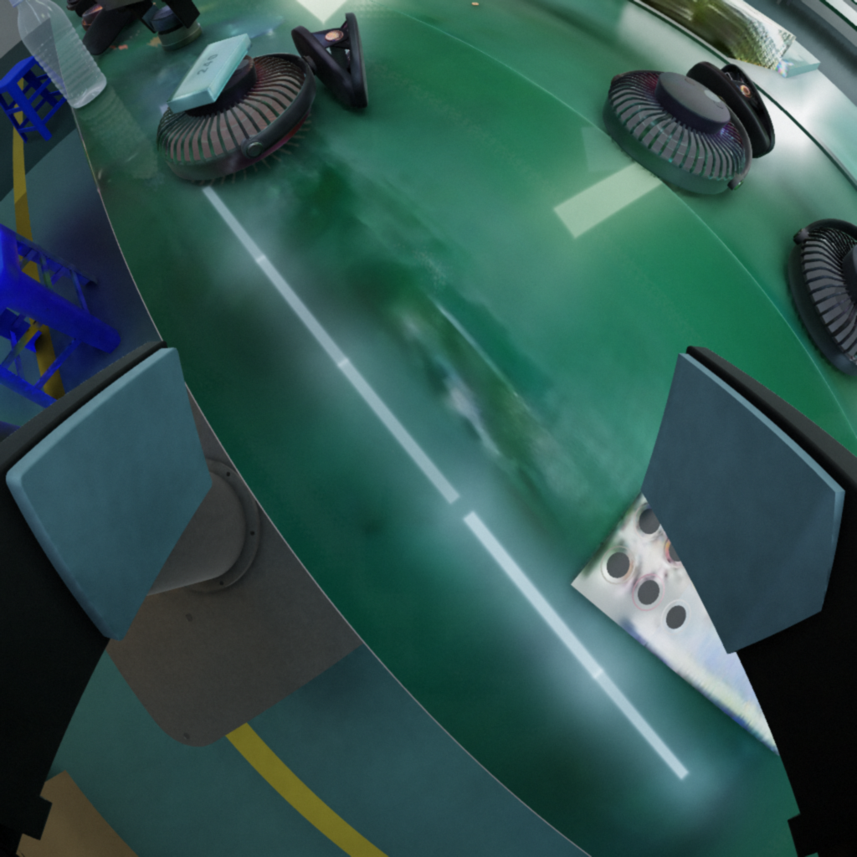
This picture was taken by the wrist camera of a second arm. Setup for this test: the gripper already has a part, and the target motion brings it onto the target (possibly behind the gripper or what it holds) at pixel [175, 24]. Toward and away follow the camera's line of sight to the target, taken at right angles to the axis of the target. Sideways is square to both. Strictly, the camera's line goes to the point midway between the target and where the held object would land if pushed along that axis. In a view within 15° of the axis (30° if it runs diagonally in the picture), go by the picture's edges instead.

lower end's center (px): [174, 19]
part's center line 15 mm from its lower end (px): [171, 11]
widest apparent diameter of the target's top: 42 px
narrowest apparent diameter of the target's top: 10 px
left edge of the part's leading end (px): [155, 30]
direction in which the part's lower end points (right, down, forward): [-0.02, 0.16, 0.99]
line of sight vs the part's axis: 71°
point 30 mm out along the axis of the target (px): [168, 9]
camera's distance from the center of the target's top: 73.9 cm
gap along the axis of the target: 8.4 mm
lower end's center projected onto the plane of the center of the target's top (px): [176, 23]

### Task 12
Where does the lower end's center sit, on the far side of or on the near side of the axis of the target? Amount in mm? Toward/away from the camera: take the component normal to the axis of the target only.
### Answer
Unclear from this view: somewhere between 5.0 mm to the near side and 18.0 mm to the far side. I'd look again from closer, or from another side.
